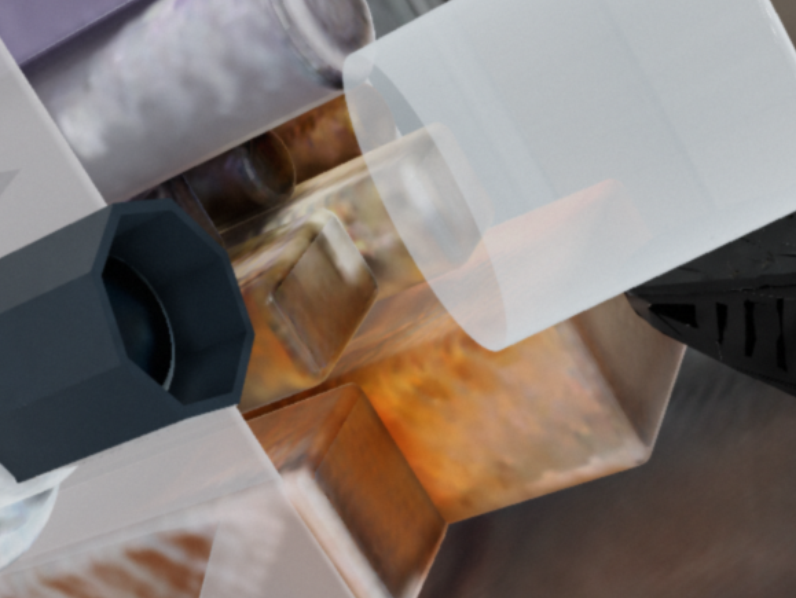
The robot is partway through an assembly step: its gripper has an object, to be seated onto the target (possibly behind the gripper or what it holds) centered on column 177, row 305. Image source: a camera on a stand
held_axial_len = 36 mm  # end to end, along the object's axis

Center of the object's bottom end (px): x=427, y=200
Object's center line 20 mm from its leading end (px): x=618, y=103
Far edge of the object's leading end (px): x=459, y=188
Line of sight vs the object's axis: 77 deg
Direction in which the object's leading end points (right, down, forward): [-0.86, 0.44, 0.26]

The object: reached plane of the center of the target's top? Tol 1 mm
No
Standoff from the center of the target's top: 35.1 mm
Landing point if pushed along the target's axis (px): x=154, y=318

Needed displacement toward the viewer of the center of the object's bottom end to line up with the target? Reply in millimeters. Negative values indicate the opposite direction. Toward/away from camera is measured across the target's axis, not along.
-4.5

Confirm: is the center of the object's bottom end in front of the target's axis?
Yes

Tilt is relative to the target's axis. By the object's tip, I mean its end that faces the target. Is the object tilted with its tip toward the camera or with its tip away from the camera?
It's tilted 14° with its tip toward the camera.

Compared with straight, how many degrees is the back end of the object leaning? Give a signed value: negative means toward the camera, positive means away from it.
+14°
